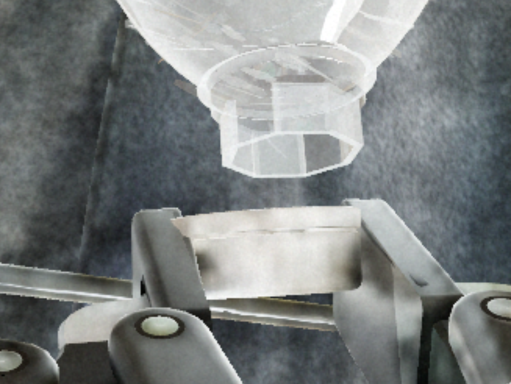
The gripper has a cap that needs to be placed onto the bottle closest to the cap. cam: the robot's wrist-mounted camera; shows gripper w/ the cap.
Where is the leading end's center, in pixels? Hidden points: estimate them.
x=262, y=214
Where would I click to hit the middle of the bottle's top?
x=291, y=155
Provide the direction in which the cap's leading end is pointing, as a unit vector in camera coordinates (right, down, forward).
[-0.06, -1.00, 0.08]
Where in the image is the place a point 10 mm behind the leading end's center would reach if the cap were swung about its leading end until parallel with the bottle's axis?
x=267, y=279
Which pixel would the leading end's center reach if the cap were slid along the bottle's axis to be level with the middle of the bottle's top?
x=256, y=129
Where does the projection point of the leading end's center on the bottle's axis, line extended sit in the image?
x=298, y=235
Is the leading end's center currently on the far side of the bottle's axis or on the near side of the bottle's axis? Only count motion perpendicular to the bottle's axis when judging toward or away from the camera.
Near side
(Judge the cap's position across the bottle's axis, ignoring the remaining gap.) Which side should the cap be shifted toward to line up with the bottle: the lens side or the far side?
the far side
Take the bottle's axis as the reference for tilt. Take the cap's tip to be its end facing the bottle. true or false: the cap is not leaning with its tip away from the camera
true
